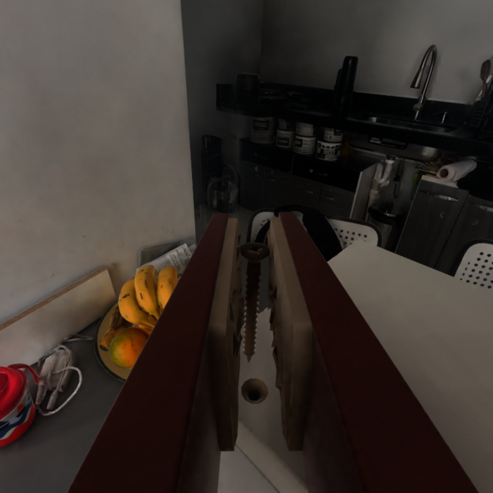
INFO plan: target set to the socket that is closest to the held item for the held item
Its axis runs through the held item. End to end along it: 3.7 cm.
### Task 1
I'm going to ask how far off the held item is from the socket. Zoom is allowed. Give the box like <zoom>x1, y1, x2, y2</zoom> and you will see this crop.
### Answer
<zoom>160, 290, 320, 450</zoom>
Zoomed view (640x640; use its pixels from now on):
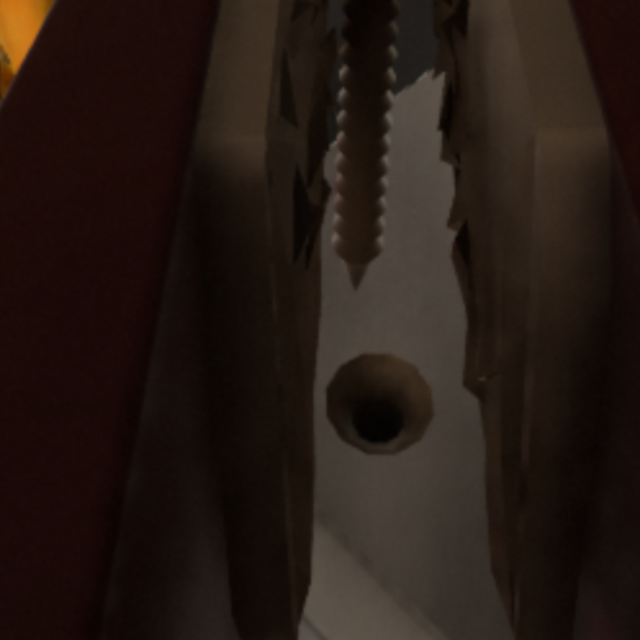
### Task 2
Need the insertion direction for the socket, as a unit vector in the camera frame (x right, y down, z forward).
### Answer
[-0.04, 0.85, 0.53]
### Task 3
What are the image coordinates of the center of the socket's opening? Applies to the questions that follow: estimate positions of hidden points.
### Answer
(379, 402)
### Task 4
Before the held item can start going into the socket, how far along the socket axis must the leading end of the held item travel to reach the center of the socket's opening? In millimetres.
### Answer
7 mm
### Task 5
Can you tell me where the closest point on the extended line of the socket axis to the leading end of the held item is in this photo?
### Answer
(384, 345)
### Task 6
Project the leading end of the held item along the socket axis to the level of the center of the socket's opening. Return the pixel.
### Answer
(351, 349)
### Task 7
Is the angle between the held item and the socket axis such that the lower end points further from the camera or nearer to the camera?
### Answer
Nearer
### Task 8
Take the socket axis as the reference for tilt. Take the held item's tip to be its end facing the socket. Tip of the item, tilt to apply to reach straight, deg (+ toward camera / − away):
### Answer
-5°
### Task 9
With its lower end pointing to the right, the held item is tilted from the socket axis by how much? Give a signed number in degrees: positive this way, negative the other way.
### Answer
0
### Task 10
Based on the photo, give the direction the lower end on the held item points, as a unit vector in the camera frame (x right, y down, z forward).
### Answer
[-0.04, 0.89, 0.46]
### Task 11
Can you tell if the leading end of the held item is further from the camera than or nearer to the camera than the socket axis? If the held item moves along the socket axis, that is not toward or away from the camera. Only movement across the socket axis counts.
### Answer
Further
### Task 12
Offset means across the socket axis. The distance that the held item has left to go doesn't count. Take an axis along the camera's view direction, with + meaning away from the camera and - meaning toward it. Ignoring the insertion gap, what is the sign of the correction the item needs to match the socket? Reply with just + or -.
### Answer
-
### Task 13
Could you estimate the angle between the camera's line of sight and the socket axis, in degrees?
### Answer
32°
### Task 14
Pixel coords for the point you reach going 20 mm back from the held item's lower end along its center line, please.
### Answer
(367, 67)
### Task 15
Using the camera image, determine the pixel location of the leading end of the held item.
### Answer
(354, 292)
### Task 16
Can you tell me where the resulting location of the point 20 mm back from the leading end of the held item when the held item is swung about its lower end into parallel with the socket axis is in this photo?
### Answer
(368, 86)
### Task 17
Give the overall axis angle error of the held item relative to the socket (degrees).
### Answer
5°
